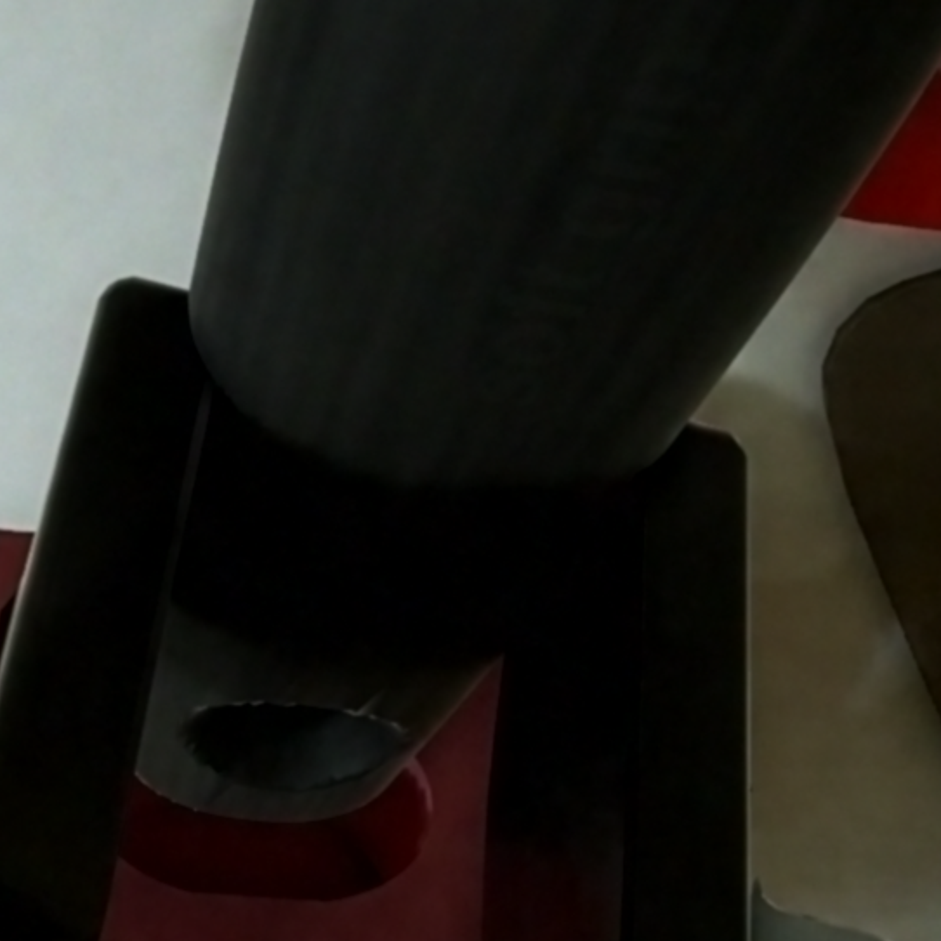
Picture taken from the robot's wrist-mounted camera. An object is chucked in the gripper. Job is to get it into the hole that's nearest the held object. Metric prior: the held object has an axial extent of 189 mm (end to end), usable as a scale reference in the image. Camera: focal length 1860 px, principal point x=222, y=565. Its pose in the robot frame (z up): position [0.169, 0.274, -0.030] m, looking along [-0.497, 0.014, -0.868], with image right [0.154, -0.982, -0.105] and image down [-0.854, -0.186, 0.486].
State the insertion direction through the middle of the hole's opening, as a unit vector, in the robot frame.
[-0.88, 0.00, -0.48]

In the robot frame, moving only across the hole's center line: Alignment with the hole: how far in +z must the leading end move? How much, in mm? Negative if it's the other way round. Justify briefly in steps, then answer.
Move right ≈ 1.4 mm, along [-0.03, -1.00, 0.05]
Move away from the camera ≈ -2.2 mm, along [0.48, -0.06, -0.88]
z: 1.4 × 0.05 + -2.2 × -0.88 = 2.0 mm
Answer: +2.0

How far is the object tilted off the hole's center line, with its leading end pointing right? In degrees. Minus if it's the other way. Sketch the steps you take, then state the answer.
Leading end at x=250, y=762
50 mm back along its center line: x=444, y=332
If it were straight, that would be at x=344, y=352
The difference has a component of 92.8 px right
At about 19.15 px/mm, that's 92.8 / 19.15 = 4.8 mm
Its rear end leans asin(4.8 / 50) = 6° that way, so its leading end points left
Answer: -6

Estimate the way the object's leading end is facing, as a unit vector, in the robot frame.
[-0.90, 0.10, -0.43]

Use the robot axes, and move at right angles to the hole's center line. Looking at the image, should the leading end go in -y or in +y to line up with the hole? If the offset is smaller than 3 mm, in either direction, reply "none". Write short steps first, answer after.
Move right ≈ 1.4 mm, along [-0.03, -1.00, 0.05]
Move away from the camera ≈ -2.2 mm, along [0.48, -0.06, -0.88]
y: 1.4 × -1.0 + -2.2 × -0.06 = -1.3 mm
Answer: none

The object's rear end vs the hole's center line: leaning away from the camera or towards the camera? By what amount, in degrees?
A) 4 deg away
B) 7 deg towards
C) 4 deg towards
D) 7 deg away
A

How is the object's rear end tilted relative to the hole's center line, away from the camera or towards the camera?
away

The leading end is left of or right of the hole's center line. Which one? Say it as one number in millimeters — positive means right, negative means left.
-1.4

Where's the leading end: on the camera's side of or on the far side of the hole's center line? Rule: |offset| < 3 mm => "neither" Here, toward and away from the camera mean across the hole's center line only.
neither

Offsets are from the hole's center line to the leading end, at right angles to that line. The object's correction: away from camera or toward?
Toward the camera.

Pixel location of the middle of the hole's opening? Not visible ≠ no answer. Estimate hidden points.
x=261, y=796

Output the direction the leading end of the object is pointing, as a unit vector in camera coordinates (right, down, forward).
[-0.19, 0.54, 0.82]

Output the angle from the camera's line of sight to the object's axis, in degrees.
30 deg

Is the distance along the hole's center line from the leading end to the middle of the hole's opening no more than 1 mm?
yes

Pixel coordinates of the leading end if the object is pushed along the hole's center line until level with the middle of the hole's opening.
x=249, y=765

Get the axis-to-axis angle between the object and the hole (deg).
7 deg
